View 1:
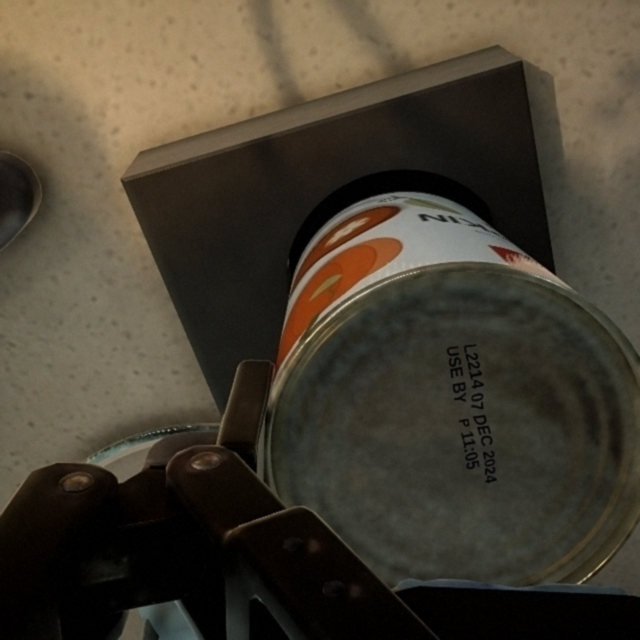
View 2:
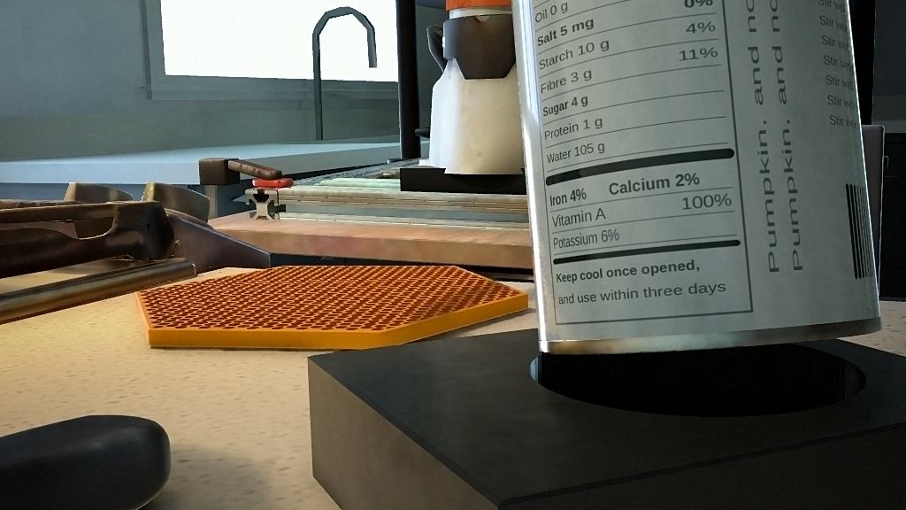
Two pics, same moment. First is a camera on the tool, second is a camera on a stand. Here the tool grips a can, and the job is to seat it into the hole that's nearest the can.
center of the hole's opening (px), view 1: x=398, y=278
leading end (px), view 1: x=402, y=304
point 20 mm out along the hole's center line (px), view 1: x=405, y=306
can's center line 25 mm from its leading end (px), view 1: x=410, y=326
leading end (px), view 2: x=704, y=341
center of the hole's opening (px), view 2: x=691, y=368
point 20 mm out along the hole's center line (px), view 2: x=692, y=282
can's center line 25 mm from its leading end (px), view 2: x=694, y=229
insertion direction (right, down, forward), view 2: [0.03, 0.99, 0.14]
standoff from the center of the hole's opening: 7.6 mm
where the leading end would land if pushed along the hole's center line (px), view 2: x=704, y=374
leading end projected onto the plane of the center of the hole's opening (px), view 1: x=399, y=294
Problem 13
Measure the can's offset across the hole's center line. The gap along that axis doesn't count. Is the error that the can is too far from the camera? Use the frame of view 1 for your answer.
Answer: Yes
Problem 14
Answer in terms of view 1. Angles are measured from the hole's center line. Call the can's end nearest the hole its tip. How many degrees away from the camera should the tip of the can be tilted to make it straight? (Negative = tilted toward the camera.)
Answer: -11.6°
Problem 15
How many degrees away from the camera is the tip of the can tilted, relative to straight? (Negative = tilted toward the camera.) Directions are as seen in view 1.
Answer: 11.6°
